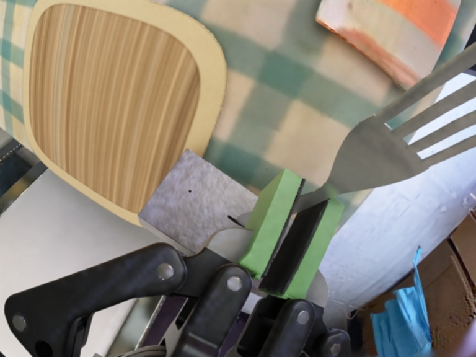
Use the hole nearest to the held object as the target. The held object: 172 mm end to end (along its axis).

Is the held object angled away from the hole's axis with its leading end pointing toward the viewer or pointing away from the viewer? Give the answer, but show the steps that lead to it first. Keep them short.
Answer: Leading end at (242, 224)
50 mm back along its center line: (268, 212)
If it were straight, that would be at (275, 210)
The difference has a component of 7.3 px toward the viewer
At about 1.62 px/mm, that's 7.3 / 1.62 = 4.5 mm
Its rear end leans asin(4.5 / 50) = 5° that way, so its leading end points away from the viewer
So: away
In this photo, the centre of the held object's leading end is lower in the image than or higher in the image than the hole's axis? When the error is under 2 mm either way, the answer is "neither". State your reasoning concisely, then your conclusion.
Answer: Leading end at (242, 224), hole at (237, 222)
Gap along the axis ≈ 3.1 mm
Pushed straight in, it lands at (240, 225)
Its miss has a component of 4.3 px toward the bottom of the picture
Scale that way ≈ 1.37 px/mm
Offset = 4.3 / 1.37 = 3.1 mm
So: lower
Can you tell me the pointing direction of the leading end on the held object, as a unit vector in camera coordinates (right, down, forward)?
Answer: [-0.26, 0.30, 0.92]
